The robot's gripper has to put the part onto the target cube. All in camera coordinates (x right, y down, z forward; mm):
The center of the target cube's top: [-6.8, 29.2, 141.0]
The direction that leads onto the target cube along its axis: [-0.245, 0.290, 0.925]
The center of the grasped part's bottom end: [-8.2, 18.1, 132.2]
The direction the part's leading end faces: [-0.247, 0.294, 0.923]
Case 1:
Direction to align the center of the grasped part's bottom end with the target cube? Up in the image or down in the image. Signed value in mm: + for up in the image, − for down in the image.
-8.0
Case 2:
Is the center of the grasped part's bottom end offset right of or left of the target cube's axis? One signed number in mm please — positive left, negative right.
4.2
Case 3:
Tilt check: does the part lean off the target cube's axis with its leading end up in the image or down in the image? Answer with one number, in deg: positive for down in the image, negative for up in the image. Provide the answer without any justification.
0
